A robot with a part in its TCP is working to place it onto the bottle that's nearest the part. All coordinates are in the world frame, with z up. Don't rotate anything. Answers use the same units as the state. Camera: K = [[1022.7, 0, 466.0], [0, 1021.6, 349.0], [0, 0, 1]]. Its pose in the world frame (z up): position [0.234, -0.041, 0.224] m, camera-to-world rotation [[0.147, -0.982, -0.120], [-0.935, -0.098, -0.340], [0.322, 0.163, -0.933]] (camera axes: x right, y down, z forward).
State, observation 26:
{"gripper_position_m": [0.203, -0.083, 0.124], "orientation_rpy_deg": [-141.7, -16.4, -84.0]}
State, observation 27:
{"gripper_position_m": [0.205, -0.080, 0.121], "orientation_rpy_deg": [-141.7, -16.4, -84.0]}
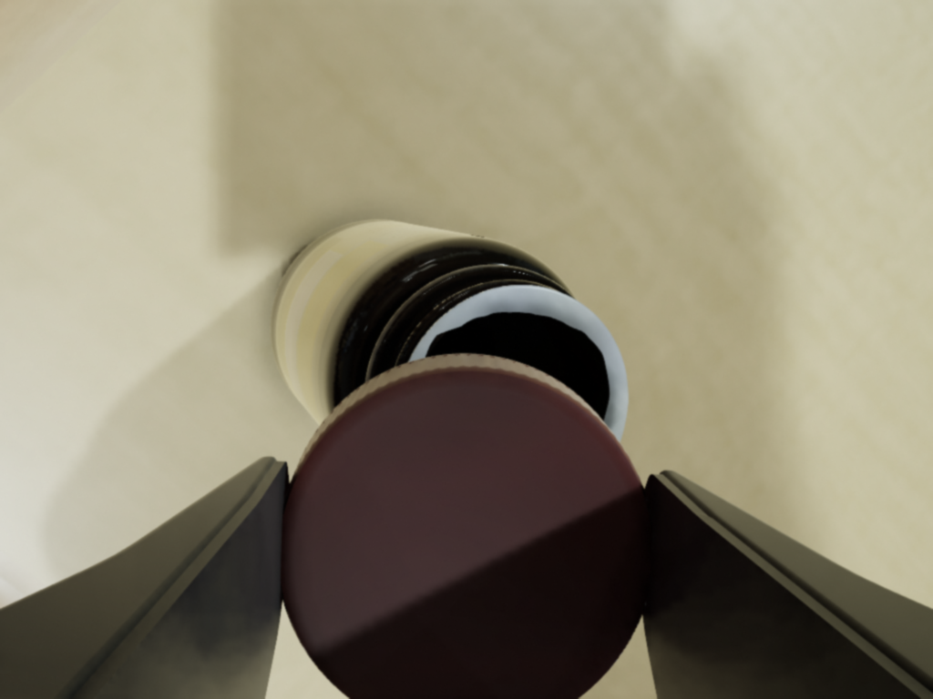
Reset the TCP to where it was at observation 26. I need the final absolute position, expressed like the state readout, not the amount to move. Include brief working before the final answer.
Now at [0.205, -0.080, 0.121]
Move by [-0.002, -0.003, 0.003]
x: 0.205 - 0.002 = 0.203
y: -0.080 - 0.003 = -0.083
z: 0.121 + 0.003 = 0.124
So: [0.203, -0.083, 0.124]
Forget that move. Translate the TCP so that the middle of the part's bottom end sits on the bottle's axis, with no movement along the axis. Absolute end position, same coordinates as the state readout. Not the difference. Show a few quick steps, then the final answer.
Now at [0.205, -0.080, 0.121]
Move by [0.009, -0.016, 0.000]
x: 0.205 + 0.009 = 0.214
y: -0.080 - 0.016 = -0.096
z: 0.121 + 0.000 = 0.121
So: [0.214, -0.096, 0.121]
